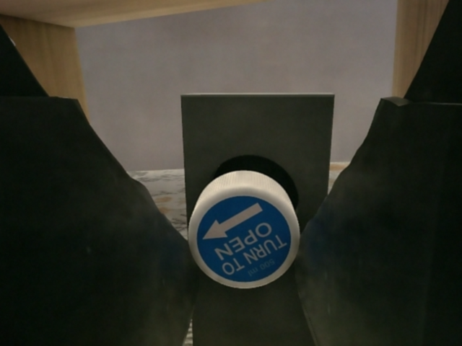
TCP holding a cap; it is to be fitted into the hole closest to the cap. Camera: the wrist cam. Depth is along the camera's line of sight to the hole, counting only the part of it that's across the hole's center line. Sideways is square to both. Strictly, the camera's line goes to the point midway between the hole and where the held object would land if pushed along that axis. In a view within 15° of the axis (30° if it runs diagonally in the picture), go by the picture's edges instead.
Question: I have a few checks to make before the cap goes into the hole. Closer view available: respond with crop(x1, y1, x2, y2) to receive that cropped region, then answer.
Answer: crop(170, 110, 350, 290)
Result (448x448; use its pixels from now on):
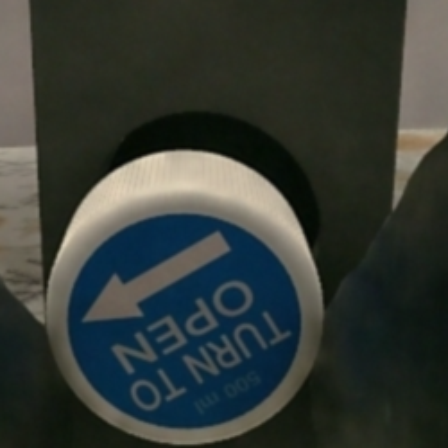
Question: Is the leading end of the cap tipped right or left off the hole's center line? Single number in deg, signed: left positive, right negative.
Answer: +9
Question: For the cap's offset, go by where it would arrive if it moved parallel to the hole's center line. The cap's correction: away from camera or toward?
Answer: Toward the camera.
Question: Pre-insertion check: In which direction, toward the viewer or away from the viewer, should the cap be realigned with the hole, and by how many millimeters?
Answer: Toward the viewer, 2 mm
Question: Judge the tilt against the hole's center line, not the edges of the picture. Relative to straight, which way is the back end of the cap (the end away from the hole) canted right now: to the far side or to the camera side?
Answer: Camera side
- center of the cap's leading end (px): (184, 268)
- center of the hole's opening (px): (200, 227)
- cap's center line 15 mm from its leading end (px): (183, 322)
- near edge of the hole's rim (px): (247, 122)
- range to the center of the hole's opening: 11.2 cm
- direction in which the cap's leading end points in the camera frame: [0.04, -0.25, 0.97]
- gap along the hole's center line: 10 mm
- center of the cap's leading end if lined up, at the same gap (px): (187, 255)
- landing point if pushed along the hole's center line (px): (197, 239)
